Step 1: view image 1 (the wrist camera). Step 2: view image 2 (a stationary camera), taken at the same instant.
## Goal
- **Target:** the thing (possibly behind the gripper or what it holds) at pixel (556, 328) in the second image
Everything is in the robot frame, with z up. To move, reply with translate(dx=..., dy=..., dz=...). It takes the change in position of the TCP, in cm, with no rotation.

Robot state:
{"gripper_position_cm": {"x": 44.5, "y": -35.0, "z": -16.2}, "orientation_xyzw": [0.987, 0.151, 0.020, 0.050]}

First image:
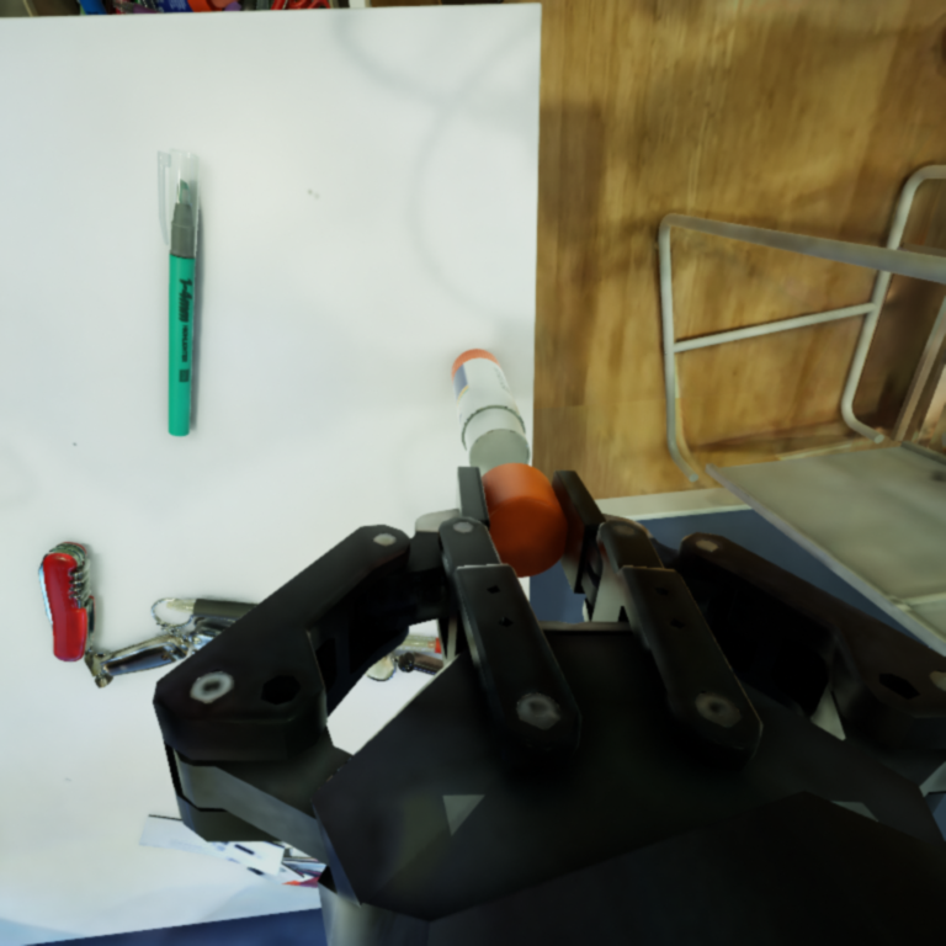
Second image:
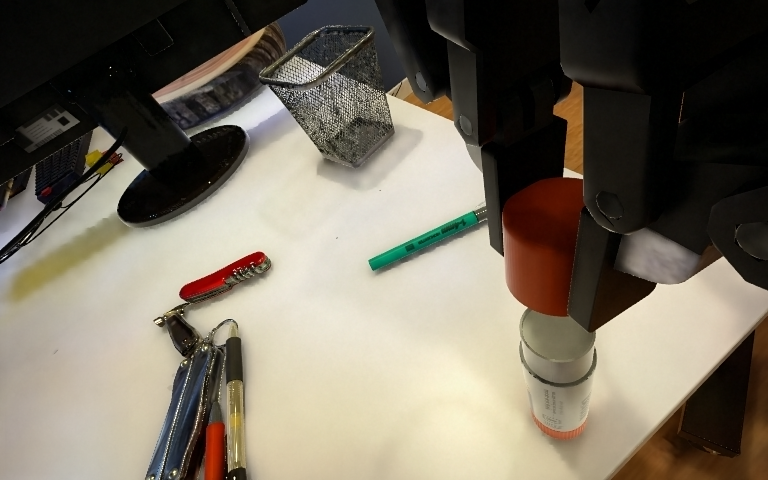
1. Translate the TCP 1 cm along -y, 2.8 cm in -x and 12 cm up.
translate(dx=-2.8, dy=-1.0, dz=12.0)
